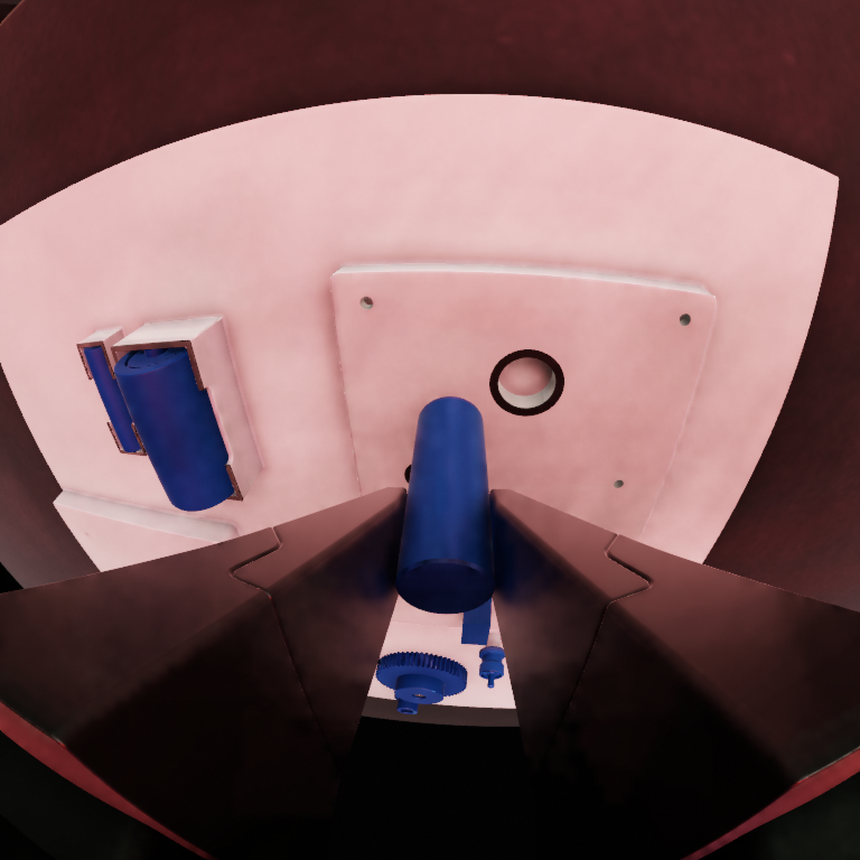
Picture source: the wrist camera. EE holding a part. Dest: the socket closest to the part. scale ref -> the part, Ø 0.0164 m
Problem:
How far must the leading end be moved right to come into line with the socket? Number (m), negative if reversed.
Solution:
0.0209
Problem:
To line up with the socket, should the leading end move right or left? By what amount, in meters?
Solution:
0.0209 m right
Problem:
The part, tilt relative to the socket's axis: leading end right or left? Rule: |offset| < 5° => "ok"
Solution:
ok
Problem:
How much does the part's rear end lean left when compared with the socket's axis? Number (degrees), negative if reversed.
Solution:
-3
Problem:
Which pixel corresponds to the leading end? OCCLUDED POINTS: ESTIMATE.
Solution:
(450, 423)
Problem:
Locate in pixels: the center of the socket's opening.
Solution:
(527, 384)
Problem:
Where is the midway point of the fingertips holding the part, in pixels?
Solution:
(454, 504)
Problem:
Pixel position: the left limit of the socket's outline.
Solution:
(497, 384)
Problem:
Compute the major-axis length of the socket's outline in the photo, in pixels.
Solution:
58
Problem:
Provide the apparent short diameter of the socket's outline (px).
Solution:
51
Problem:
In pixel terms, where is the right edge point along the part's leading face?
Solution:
(483, 422)
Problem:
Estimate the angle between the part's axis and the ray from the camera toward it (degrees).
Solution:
34
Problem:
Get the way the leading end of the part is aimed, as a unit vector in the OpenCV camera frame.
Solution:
[0.05, -0.57, 0.82]
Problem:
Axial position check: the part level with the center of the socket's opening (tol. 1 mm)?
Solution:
no
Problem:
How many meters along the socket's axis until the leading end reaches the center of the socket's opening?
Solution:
0.0216 m
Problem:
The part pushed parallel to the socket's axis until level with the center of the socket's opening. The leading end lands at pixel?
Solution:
(455, 382)
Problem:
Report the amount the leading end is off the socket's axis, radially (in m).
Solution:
0.0209
